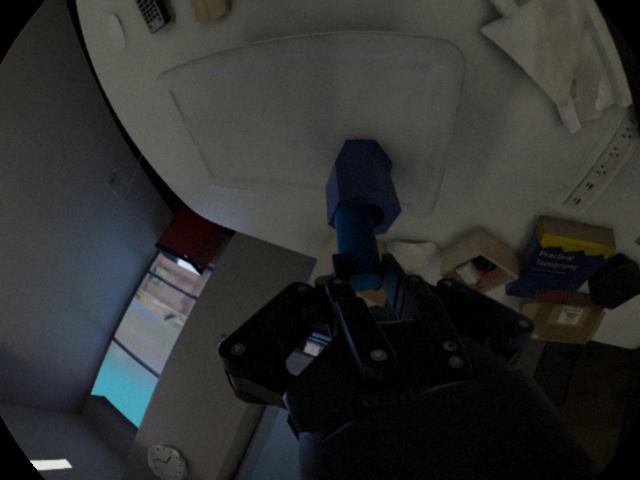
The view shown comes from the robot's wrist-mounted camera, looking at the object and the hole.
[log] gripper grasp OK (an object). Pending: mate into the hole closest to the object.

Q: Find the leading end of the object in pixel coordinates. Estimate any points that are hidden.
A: (352, 215)
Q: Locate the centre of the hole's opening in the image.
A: (364, 218)
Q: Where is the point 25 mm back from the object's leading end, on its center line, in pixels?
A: (356, 241)
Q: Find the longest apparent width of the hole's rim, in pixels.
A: 41 px
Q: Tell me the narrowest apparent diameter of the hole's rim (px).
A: 26 px
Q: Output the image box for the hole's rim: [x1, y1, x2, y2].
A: [344, 204, 384, 230]
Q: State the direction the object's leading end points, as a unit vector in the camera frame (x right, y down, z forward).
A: [-0.04, -0.82, 0.56]
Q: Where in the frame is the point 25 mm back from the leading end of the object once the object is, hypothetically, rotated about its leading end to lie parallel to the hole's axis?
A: (356, 241)
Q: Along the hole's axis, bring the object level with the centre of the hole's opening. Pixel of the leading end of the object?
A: (352, 214)
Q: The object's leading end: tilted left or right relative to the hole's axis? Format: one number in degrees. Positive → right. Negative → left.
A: 0
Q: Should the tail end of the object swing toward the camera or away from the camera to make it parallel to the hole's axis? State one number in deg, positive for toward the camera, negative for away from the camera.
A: +1
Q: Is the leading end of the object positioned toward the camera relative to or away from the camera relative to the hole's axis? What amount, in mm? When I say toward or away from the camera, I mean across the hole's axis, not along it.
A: Toward, 8 mm
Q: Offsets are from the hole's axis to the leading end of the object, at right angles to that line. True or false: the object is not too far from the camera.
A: True
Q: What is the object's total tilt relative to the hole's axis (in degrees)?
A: 1°
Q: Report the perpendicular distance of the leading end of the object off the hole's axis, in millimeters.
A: 12 mm
